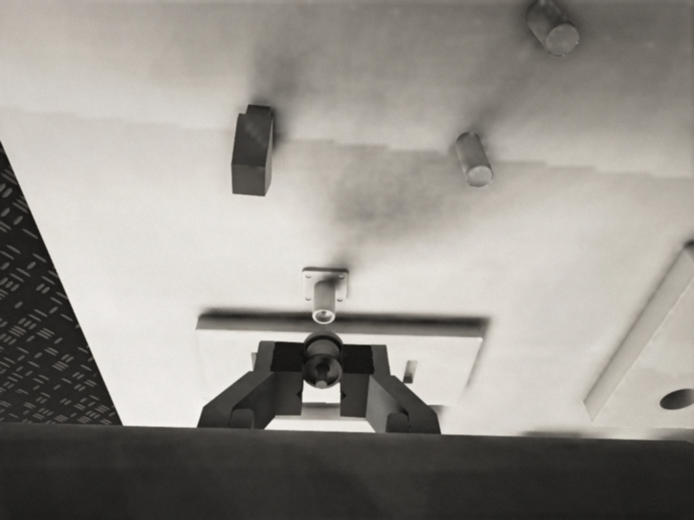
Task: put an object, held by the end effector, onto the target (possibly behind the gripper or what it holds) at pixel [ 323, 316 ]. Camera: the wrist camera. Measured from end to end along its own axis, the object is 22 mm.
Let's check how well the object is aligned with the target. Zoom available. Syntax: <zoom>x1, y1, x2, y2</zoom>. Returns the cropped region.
<zoom>250, 270, 400, 420</zoom>
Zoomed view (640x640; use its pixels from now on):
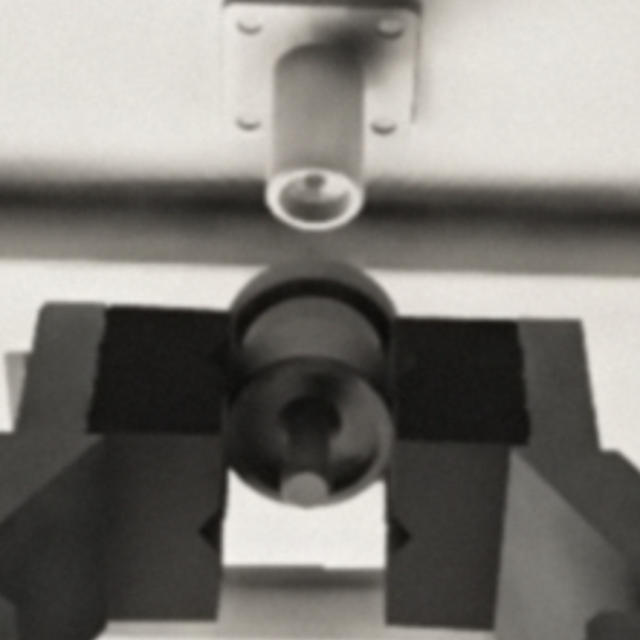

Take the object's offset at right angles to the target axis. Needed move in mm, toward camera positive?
1.5 mm

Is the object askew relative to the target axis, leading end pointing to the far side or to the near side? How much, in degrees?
22° to the far side

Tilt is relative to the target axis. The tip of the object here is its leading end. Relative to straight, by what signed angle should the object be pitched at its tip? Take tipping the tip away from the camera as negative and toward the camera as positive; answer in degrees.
+22°

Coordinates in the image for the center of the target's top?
(314, 199)

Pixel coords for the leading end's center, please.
(312, 334)

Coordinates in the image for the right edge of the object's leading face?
(402, 336)

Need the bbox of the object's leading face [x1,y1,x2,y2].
[223, 254, 402, 411]

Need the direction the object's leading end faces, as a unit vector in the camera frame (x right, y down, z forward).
[-0.02, -0.35, 0.94]

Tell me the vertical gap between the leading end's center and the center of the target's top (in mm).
13.2

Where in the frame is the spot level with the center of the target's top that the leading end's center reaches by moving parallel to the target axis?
(316, 211)
